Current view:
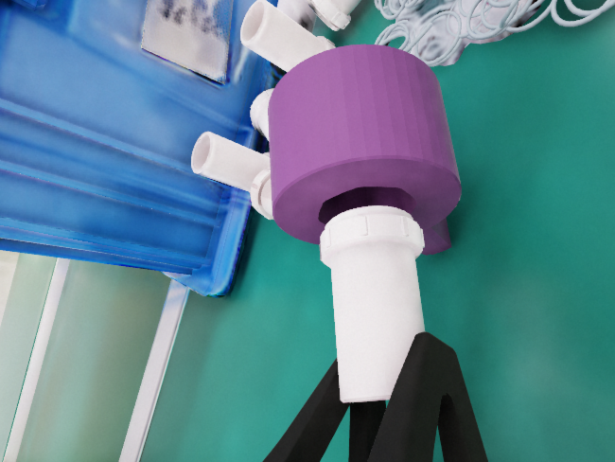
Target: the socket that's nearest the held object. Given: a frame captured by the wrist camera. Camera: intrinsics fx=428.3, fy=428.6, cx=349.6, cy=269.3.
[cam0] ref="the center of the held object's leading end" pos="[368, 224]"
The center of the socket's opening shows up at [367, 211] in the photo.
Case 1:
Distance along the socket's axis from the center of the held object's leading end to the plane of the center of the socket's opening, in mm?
7.0 mm
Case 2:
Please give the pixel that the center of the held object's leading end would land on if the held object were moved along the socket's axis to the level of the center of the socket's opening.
[366, 204]
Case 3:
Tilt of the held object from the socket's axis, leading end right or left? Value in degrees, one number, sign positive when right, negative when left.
1
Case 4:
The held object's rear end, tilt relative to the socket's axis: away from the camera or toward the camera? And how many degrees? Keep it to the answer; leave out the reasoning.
away, 1 degree
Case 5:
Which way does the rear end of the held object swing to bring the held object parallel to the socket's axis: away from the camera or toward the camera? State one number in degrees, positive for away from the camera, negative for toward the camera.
-1
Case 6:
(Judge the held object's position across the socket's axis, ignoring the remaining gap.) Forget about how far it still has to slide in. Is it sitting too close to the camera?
Yes
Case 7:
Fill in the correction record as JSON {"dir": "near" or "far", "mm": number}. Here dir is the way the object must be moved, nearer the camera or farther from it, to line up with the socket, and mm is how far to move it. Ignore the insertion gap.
{"dir": "far", "mm": 5.1}
